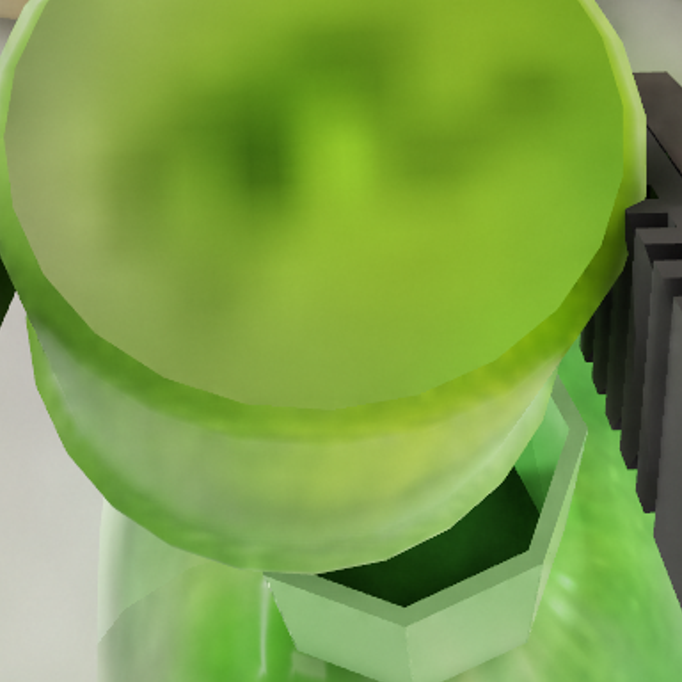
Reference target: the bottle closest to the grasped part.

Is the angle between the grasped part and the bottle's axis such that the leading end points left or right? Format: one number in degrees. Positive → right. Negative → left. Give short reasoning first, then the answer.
Leading end at (295, 315)
30 mm back along its center line: (281, 116)
If it were straight, that would be at (244, 86)
The difference has a component of 32.0 px right
At about 19.11 px/mm, that's 32.0 / 19.11 = 1.7 mm
Its upper end leans asin(1.7 / 30) = 3° that way, so its leading end points left
Final answer: -3
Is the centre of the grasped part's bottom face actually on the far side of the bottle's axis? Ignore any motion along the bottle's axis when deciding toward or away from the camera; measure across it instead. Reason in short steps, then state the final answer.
Leading end at (295, 315), bottle at (397, 436)
Gap along the axis ≈ 19.8 mm
Pushed straight on, it lands at (316, 412)
Its miss has a component of 35.8 px away from the camera
Scale that way ≈ 11.5 px/mm
Offset = 35.8 / 11.5 = 3.1 mm
Final answer: Yes
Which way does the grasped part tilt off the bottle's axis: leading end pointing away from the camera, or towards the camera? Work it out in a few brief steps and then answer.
If it were straight, the grasped part would be seen about 24° from end-on
It's seen about 20° from end-on
Its upper end leans 24 - 20 = 4° towards the camera, so its leading end points away from the camera
Final answer: Away
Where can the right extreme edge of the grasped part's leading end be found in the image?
(554, 281)
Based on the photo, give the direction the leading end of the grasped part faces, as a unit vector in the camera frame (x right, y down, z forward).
[0.00, 0.36, 0.93]
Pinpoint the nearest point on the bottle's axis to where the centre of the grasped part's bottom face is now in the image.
(389, 342)
